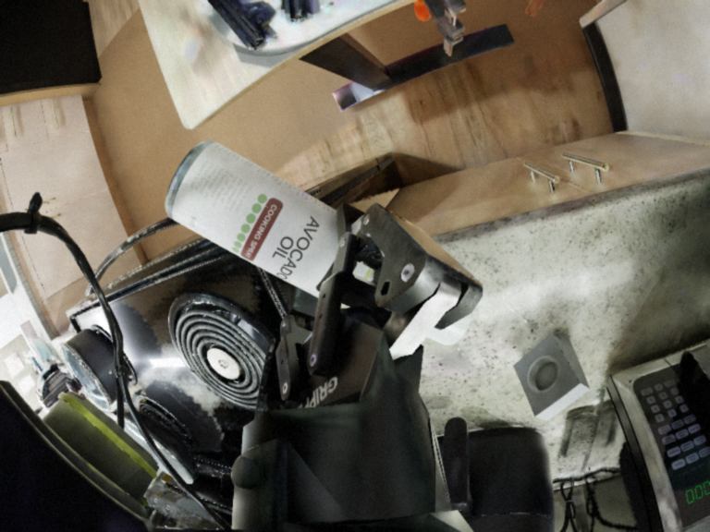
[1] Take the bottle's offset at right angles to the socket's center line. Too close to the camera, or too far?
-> Too close.
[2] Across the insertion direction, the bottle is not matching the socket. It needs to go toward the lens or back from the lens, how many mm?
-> Back from the lens, 14.8 mm.
